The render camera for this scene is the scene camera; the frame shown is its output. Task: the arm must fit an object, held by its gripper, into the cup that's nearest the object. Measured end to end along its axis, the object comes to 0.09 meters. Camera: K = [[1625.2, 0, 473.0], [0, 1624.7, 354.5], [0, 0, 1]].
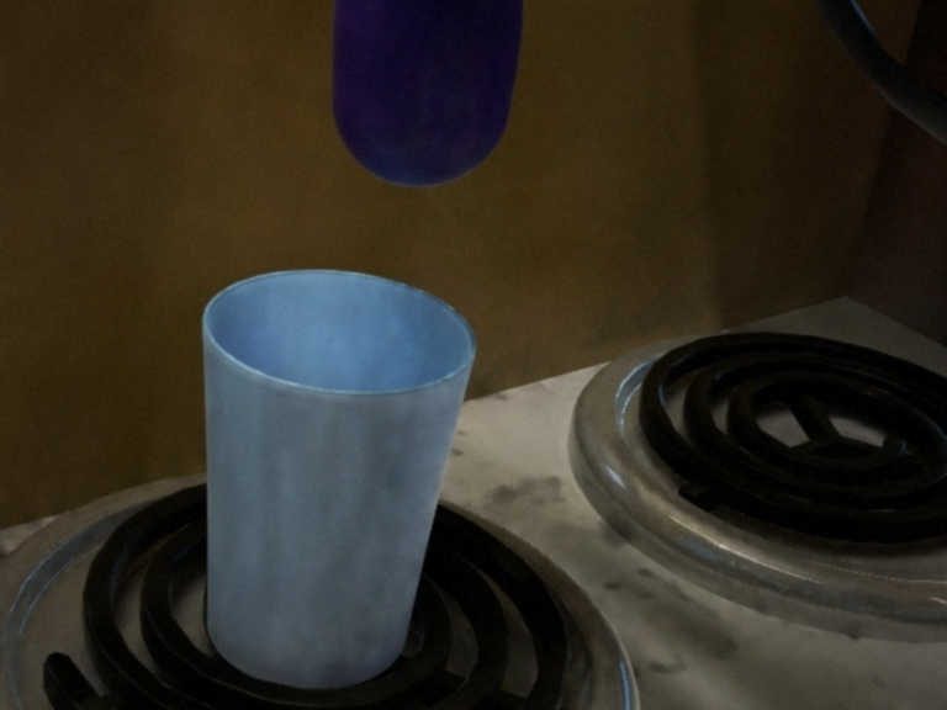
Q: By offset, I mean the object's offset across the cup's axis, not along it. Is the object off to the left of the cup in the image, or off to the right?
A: It's off to the right.

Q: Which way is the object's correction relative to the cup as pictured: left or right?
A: Left

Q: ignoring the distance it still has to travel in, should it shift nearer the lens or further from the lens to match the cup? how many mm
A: nearer the lens, 7 mm

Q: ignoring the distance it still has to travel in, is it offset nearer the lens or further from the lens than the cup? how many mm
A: further from the lens, 7 mm

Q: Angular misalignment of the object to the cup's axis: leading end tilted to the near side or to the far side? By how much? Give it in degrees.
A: near side, 5.0 degrees

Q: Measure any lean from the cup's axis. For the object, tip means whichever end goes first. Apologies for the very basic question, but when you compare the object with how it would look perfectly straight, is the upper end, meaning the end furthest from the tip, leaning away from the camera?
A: Yes

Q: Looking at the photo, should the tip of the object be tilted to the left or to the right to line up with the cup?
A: To the left.

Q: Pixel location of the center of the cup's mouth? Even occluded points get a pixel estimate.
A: (341, 327)

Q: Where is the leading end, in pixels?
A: (414, 184)

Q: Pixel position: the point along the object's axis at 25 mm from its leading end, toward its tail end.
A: (423, 41)

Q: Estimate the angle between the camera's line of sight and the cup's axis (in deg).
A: 63.7 degrees

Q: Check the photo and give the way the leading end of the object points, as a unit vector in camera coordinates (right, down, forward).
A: [-0.07, 0.92, 0.37]

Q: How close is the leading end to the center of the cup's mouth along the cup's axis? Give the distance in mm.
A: 26 mm

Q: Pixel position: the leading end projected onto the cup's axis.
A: (356, 192)

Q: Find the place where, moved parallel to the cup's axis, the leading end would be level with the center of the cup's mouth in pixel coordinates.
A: (397, 316)

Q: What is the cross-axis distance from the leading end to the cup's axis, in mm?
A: 12 mm
